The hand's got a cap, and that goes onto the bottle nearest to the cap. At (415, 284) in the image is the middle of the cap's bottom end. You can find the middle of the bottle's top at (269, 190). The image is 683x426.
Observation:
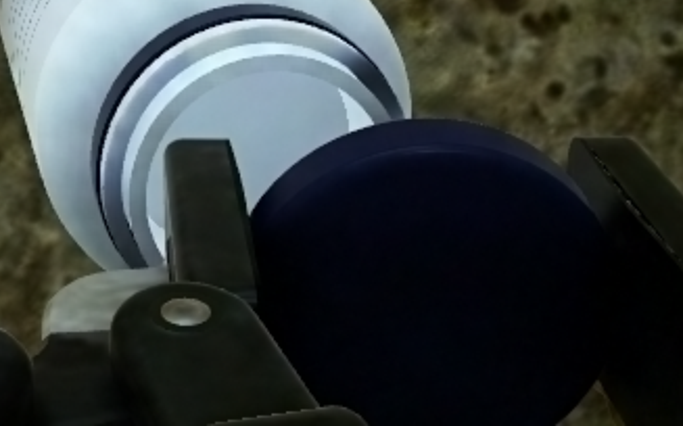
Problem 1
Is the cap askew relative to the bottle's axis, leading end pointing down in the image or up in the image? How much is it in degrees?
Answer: Up, 8°
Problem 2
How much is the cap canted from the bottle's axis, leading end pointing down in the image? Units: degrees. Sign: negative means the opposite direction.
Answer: -8
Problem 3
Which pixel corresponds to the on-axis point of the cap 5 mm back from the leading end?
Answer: (424, 312)
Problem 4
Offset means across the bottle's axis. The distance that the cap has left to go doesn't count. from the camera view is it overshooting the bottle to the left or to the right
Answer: to the right
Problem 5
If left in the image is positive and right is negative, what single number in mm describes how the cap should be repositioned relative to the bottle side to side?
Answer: +9.7 mm
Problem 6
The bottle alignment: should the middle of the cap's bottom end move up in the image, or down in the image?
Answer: Up
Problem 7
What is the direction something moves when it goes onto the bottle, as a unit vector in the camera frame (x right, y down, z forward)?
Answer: [-0.14, -0.21, 0.97]
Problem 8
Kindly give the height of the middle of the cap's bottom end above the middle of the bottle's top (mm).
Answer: 22.7 mm
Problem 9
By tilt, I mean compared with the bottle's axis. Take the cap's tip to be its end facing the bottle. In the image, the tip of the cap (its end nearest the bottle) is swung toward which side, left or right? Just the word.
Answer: right
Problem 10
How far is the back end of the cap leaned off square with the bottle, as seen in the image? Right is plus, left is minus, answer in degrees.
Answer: -8°
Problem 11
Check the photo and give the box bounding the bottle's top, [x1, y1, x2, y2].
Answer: [128, 54, 406, 322]
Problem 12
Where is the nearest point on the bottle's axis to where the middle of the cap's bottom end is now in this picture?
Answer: (324, 274)
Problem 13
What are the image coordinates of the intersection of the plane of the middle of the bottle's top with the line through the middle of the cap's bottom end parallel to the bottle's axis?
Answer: (349, 200)
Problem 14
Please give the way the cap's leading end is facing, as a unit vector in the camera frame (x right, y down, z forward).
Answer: [0.00, -0.34, 0.94]
